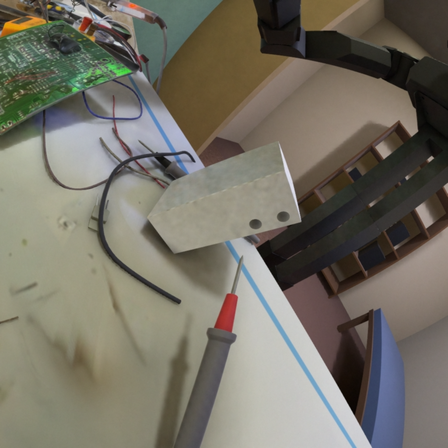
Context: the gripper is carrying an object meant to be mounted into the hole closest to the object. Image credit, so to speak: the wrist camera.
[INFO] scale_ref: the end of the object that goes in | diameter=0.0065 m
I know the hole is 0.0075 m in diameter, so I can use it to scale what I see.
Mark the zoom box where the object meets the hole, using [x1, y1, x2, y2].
[190, 200, 310, 320]
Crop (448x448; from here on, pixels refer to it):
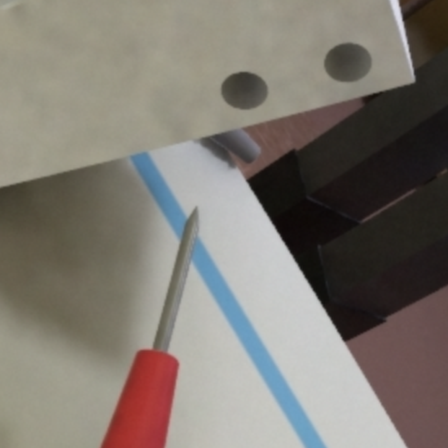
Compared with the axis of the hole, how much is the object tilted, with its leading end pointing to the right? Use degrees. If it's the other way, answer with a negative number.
+7.1
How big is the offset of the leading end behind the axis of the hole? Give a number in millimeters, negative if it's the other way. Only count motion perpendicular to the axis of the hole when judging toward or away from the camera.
+1.2
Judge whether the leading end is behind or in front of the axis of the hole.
behind
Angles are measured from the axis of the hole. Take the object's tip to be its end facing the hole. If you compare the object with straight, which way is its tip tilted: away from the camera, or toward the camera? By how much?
Toward the camera, 17.8 degrees
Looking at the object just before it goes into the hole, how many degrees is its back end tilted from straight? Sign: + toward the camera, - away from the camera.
-17.8°
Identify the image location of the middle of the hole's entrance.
(244, 91)
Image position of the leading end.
(197, 204)
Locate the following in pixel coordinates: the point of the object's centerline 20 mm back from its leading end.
(161, 341)
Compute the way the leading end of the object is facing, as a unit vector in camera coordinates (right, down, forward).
[0.26, -0.81, 0.53]
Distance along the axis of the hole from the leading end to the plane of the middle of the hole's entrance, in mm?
24.6 mm
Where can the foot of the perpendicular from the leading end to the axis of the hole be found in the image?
(236, 202)
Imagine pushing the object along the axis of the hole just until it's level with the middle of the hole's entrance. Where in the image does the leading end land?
(210, 93)
